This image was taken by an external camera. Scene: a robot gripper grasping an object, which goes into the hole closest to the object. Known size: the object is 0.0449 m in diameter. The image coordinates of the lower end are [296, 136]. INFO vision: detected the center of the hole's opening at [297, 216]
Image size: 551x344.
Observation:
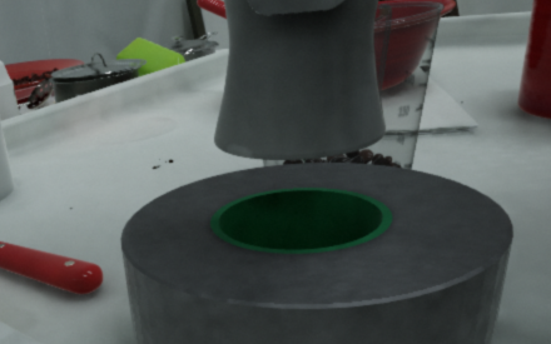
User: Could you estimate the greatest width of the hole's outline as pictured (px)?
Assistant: 164 px

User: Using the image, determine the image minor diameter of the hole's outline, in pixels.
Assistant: 59 px

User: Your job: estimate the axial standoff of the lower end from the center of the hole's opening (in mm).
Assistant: 24.6 mm

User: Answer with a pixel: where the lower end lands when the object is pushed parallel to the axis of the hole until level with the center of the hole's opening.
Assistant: [295, 217]

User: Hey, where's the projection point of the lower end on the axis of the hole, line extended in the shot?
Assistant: [297, 135]

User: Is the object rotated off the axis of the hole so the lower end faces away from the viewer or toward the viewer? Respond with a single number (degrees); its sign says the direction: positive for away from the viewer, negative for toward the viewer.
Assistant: 0

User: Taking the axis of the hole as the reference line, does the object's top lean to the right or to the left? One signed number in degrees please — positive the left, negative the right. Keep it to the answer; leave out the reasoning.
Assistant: -1
